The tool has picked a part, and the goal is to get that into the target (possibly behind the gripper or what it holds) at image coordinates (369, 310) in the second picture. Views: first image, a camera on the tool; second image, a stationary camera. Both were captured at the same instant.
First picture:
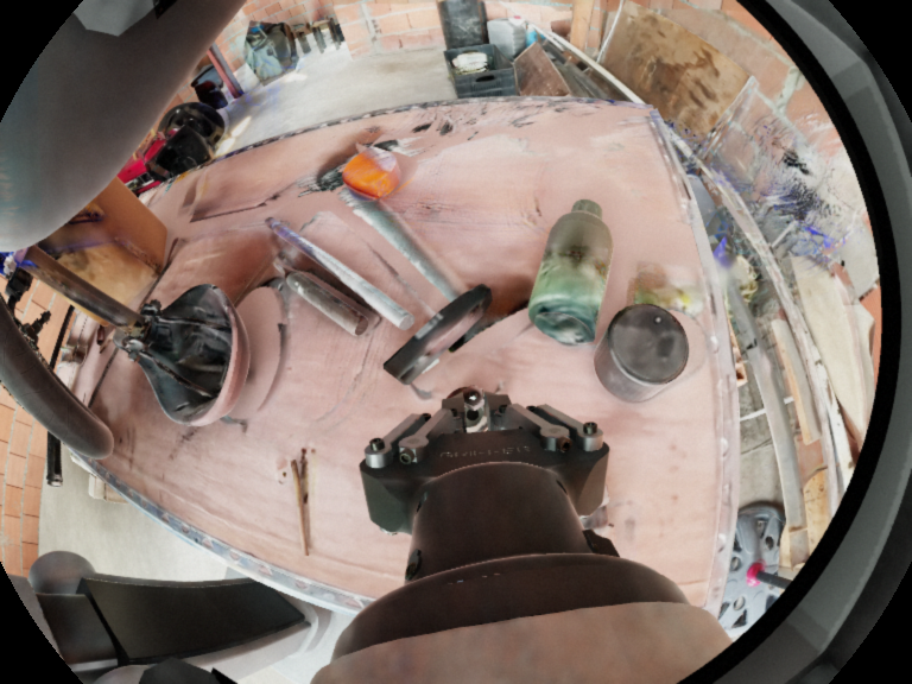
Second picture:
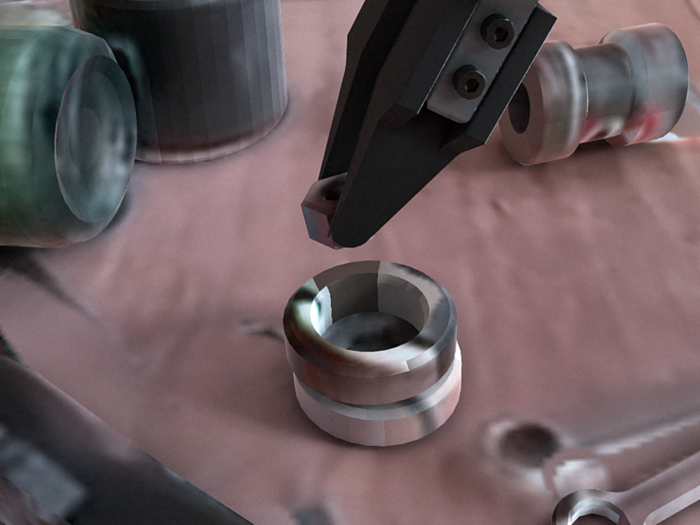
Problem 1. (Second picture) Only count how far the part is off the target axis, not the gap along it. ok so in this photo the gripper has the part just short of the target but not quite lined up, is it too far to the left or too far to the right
too far to the left

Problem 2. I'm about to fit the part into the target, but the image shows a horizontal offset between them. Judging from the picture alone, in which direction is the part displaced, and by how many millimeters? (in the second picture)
Left, 4.1 mm.

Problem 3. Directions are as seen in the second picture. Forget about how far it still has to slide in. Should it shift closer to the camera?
Yes

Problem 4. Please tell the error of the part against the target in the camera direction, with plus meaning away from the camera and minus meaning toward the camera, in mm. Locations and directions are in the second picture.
+5.6 mm

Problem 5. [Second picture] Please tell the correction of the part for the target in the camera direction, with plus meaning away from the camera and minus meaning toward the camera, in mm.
-5.6 mm

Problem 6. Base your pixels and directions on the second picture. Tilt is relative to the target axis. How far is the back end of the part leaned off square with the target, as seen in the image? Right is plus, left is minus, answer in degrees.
-9°

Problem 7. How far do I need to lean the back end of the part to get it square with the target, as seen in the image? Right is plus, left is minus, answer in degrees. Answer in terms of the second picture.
9°

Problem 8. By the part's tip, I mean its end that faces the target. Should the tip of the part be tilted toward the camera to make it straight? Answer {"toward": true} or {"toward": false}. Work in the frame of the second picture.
{"toward": false}
